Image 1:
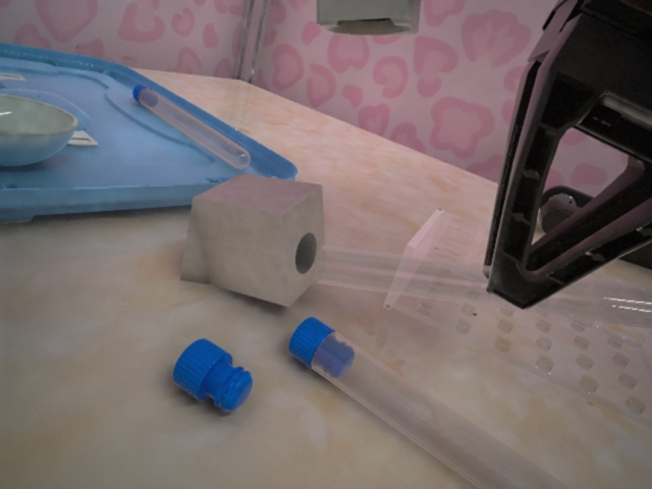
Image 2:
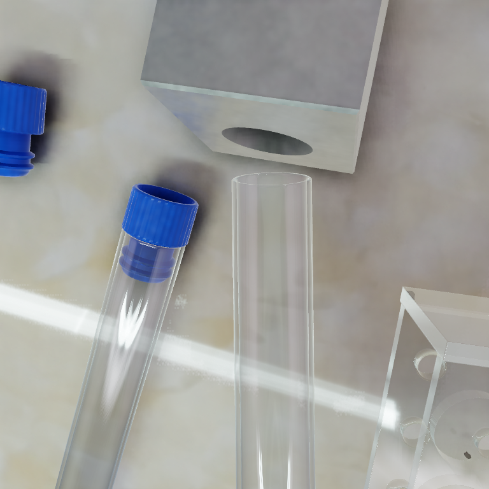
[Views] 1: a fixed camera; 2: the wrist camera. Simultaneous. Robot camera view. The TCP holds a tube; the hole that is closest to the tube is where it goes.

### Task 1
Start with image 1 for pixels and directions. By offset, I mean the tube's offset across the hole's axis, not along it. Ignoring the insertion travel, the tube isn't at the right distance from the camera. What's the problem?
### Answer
It's too far from the camera.
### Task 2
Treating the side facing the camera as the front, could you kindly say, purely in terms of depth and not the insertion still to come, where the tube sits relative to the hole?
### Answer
Behind it
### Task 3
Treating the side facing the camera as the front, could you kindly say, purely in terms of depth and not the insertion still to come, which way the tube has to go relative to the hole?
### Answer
Toward the front
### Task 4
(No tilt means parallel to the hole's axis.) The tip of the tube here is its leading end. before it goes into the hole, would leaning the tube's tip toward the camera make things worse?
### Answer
yes
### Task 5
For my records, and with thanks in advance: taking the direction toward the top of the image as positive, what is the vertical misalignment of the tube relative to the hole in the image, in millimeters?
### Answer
-2.9 mm
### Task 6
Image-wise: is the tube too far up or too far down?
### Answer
Too far down
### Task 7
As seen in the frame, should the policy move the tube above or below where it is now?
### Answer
Above
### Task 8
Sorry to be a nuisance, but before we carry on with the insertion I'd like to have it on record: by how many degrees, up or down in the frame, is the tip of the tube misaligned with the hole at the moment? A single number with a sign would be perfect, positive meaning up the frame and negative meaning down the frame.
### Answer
-5.2°
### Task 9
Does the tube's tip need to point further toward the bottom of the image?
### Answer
No
